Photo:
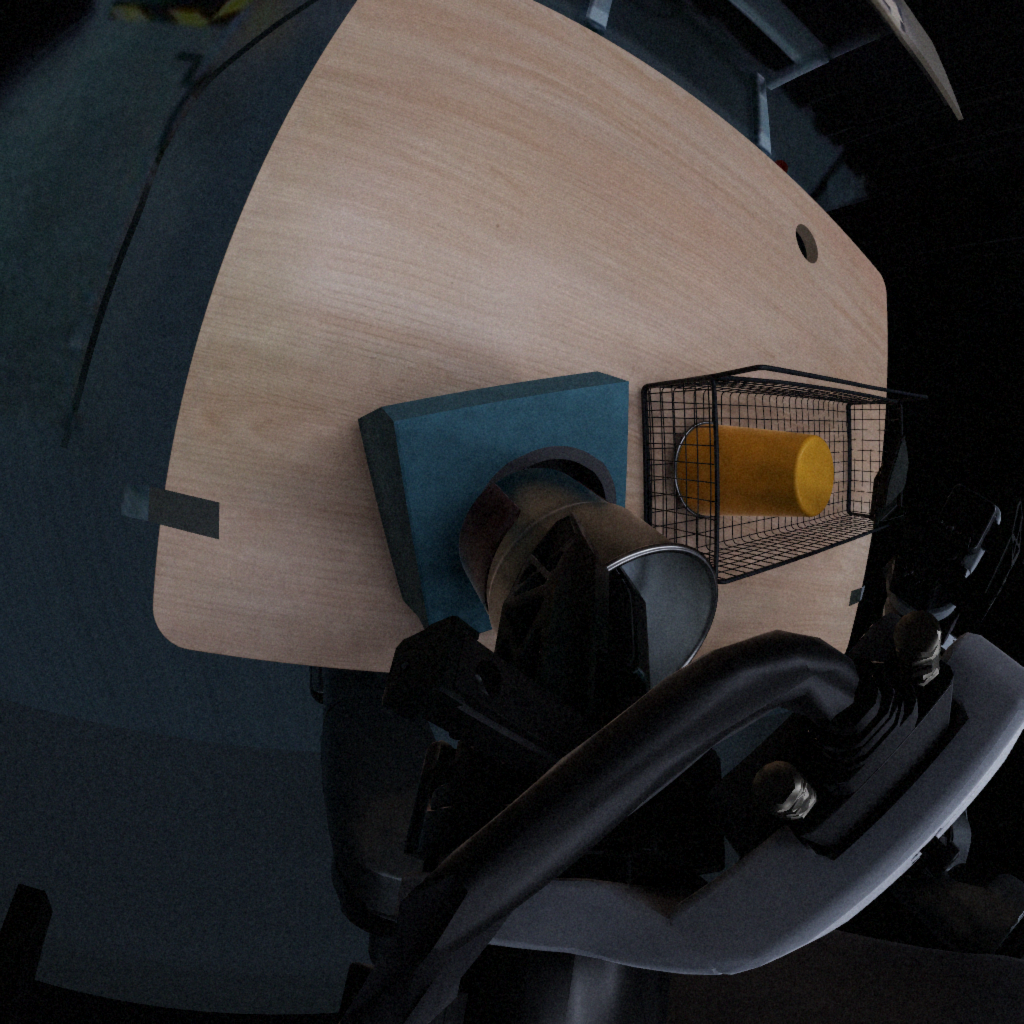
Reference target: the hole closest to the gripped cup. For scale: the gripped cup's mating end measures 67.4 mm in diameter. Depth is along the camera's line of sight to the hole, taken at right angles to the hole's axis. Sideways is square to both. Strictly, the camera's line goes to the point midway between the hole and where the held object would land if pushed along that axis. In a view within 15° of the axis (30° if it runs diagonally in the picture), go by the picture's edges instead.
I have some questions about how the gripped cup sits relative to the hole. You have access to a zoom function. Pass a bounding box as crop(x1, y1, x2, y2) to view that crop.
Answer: crop(330, 360, 700, 730)
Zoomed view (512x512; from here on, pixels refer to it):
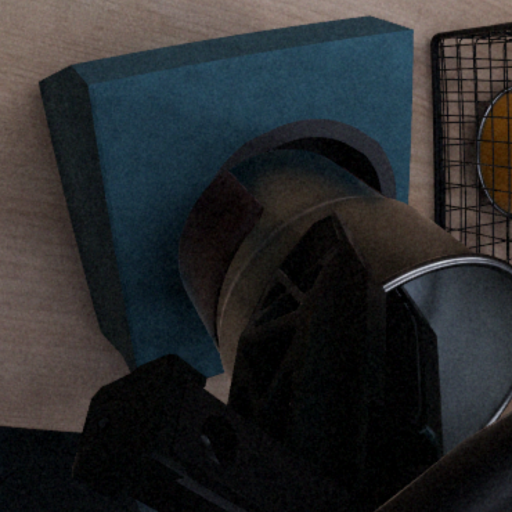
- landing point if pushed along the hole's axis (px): x=248, y=215
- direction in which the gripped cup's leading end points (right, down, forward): [-0.39, -0.43, 0.82]
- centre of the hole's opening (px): x=300, y=228
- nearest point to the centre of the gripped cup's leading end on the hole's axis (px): x=326, y=250

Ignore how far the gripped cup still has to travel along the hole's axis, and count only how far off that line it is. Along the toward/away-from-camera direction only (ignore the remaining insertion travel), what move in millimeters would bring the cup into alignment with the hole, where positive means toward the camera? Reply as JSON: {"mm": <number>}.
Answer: {"mm": -21}

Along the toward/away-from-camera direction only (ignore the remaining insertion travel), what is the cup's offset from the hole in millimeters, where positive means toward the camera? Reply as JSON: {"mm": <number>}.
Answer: {"mm": 21}

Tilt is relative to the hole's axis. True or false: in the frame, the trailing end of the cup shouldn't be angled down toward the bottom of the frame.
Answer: True

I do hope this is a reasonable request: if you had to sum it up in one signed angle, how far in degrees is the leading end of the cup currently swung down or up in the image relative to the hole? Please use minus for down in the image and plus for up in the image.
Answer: +2.1°
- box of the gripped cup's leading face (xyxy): [177, 148, 357, 321]
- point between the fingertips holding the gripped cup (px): x=349, y=235
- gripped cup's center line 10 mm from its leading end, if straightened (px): x=285, y=252
